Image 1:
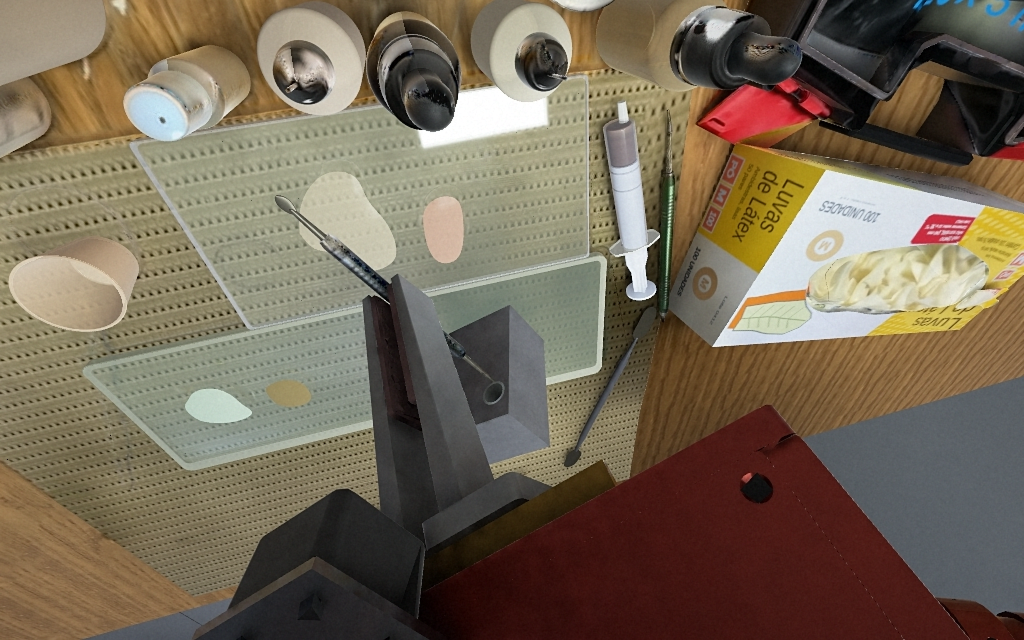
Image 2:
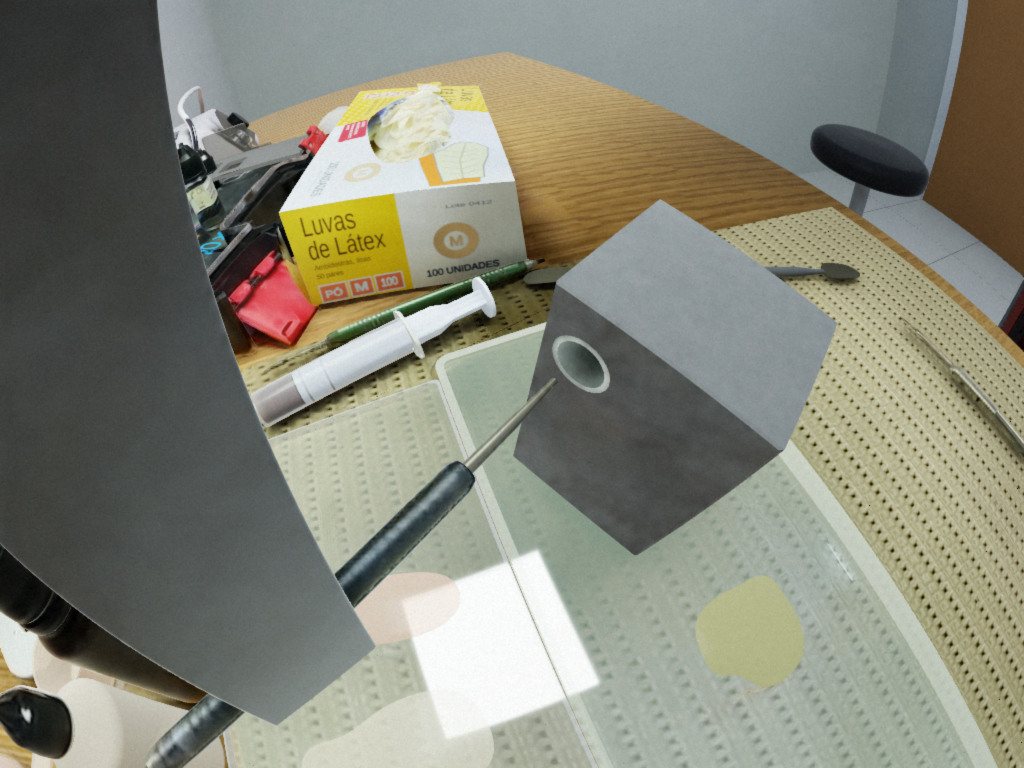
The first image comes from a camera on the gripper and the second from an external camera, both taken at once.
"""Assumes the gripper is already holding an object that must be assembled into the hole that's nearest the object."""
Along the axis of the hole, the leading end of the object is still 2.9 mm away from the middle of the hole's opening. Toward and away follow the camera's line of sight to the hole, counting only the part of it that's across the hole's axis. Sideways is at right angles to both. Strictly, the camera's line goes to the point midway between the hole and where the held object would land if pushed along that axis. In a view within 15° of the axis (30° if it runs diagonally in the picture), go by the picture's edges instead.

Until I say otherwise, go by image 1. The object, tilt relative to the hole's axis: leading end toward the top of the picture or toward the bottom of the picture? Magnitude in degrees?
0°

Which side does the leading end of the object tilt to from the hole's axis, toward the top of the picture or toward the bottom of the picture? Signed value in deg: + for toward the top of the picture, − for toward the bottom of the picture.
0

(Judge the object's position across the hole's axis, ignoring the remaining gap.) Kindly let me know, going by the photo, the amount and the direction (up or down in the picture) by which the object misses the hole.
Up, 4 mm

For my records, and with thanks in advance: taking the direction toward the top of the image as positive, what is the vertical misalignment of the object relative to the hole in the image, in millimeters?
+4 mm

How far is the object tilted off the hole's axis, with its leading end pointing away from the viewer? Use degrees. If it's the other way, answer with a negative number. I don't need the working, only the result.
-1

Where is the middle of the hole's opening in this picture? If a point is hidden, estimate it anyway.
(493, 392)

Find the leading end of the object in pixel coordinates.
(494, 381)

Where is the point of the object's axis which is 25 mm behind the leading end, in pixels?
(461, 354)

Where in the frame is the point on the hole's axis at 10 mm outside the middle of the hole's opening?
(481, 382)

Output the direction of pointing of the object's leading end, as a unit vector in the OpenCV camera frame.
[0.56, 0.58, 0.59]

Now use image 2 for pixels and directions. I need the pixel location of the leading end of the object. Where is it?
(556, 378)

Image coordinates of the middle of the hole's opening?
(580, 365)

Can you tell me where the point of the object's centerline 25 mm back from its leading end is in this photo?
(463, 471)

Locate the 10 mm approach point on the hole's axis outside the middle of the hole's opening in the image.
(546, 399)

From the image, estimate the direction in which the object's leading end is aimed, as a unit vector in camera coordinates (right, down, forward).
[0.65, -0.62, 0.44]

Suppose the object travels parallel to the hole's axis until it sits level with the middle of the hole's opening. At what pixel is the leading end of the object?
(566, 369)

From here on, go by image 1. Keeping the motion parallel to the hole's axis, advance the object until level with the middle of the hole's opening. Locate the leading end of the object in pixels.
(497, 384)

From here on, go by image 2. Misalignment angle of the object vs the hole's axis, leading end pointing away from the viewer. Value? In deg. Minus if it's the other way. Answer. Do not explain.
-1

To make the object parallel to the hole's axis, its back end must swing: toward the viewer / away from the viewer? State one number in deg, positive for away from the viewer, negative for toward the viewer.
-1
